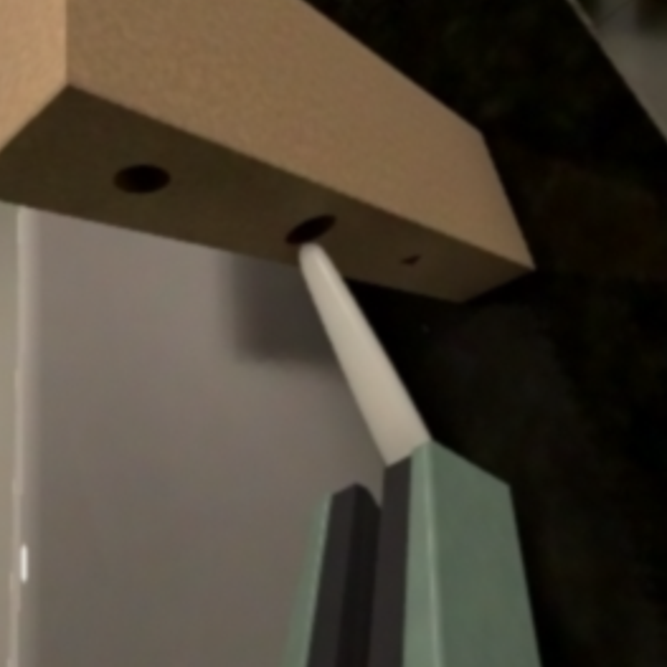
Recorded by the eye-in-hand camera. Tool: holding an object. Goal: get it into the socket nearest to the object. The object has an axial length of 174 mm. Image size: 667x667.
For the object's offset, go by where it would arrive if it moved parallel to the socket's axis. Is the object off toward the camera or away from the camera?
away from the camera
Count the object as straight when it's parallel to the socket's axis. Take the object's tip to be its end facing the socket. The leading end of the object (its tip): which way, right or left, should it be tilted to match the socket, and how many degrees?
Right, 14.0°
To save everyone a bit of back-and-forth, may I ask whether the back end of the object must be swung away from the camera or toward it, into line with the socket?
Toward
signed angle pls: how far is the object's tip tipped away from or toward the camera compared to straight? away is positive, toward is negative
-13.1°
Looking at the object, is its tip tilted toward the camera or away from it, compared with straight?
toward
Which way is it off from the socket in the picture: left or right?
Left
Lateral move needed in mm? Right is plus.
1.7 mm
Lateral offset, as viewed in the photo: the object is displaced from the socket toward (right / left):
Left
